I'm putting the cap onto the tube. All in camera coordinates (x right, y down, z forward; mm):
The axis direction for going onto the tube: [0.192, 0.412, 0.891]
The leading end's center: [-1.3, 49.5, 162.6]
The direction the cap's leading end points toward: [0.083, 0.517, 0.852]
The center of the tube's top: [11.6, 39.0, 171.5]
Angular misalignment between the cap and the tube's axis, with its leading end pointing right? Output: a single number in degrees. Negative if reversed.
-6
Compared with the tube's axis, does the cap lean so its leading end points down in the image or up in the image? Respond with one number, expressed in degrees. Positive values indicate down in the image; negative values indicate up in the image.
6
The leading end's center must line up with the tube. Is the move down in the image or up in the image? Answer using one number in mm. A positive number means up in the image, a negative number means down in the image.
13.3
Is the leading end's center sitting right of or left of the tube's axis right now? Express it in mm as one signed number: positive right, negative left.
-12.0
